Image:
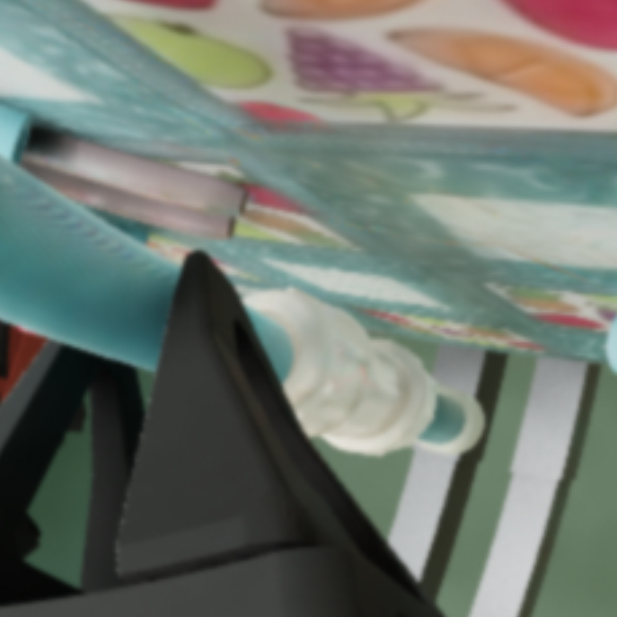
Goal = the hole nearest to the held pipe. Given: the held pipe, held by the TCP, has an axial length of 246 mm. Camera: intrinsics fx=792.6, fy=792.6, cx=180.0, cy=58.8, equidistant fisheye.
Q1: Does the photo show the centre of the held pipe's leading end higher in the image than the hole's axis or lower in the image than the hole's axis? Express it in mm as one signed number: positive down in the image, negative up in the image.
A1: +2.3
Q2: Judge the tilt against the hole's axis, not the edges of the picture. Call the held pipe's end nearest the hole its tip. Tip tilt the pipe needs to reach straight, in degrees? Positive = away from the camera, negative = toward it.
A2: -7.4°
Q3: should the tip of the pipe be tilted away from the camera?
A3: no
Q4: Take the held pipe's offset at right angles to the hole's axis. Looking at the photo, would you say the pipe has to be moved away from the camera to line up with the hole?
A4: Yes
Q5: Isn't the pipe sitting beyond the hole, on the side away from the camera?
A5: No
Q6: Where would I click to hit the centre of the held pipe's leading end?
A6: (255, 358)
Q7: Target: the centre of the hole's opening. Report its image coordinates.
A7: (261, 351)
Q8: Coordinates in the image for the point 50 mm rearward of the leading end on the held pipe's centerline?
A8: (159, 315)
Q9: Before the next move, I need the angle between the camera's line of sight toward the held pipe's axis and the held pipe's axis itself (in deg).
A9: 23.7 degrees
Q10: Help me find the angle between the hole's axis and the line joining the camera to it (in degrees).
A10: 30.9 degrees
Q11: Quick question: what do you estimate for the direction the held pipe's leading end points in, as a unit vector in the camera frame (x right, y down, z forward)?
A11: [0.45, 0.48, 0.75]
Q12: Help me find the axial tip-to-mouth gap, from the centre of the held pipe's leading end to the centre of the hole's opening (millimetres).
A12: 8.3 mm
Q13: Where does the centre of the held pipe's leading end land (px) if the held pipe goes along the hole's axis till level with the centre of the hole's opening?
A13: (270, 364)
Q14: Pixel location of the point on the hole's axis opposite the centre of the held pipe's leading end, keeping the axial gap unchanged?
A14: (246, 344)
